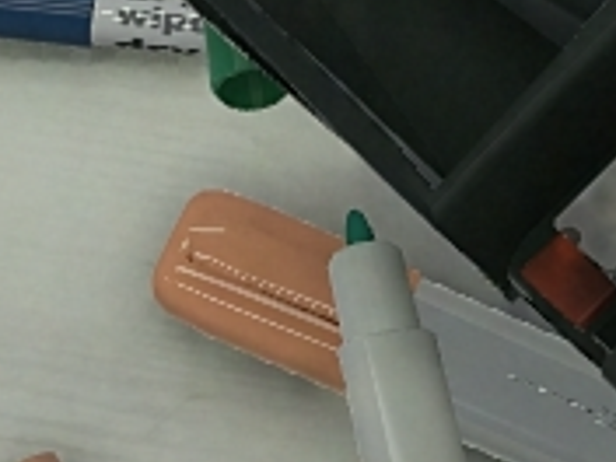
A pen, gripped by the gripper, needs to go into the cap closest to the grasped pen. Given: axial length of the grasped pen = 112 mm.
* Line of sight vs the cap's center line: 60.0°
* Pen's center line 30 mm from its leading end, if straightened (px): (387, 437)

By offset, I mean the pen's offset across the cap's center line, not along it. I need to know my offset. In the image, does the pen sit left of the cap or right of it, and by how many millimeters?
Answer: Right of it, 11 mm

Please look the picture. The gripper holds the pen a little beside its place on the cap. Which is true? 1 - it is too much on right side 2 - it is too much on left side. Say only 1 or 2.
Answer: 1
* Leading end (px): (353, 209)
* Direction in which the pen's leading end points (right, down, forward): [-0.14, -0.92, 0.37]

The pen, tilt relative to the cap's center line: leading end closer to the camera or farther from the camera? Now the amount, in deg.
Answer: Closer, 2.5°
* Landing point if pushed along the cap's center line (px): (333, 79)
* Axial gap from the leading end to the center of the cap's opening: 19 mm

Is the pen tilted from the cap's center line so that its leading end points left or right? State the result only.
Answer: Left
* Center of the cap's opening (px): (254, 89)
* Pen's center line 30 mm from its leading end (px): (405, 437)
